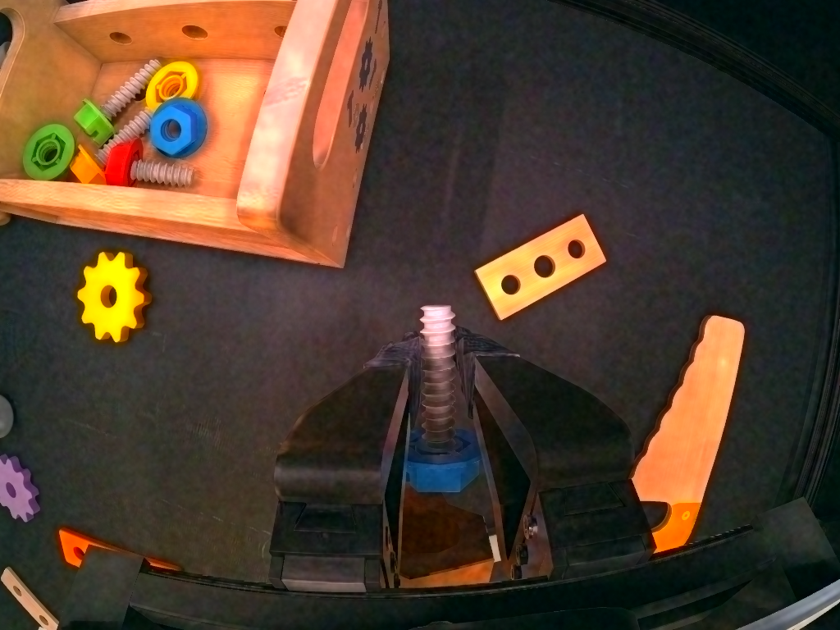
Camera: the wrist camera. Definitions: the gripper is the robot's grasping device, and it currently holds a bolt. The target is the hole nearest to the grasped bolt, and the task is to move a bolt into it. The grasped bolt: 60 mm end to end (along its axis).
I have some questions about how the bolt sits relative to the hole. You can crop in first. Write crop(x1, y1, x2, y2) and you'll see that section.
crop(220, 210, 640, 630)
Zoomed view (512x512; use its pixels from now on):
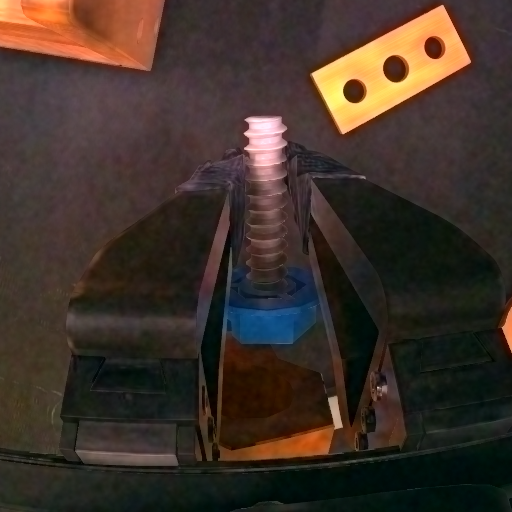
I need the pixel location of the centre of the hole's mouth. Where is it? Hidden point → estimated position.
[235, 387]
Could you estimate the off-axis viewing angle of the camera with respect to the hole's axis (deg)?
61°
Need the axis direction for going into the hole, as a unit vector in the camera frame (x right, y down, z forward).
[-0.14, 0.99, 0.03]
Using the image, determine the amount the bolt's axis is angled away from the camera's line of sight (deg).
64°
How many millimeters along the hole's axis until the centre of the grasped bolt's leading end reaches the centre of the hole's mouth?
21.0 mm
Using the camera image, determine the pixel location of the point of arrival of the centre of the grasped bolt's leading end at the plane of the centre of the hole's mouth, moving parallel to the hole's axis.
[256, 387]
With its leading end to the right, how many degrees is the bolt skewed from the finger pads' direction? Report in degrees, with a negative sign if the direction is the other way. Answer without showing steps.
-1
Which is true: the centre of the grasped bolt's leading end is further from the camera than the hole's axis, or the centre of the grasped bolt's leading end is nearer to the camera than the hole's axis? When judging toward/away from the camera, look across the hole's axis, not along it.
further
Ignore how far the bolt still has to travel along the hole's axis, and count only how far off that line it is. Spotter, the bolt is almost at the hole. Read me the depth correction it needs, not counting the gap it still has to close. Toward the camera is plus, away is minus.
+1.9 mm
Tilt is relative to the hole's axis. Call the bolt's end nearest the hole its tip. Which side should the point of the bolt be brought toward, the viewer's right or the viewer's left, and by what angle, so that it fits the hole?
The viewer's left, 9°
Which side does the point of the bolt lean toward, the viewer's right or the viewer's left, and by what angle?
The viewer's right, 9°
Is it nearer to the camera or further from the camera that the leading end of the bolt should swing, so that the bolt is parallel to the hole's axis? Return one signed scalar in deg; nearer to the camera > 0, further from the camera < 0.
4
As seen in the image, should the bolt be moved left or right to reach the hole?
Left
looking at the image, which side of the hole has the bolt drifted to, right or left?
right
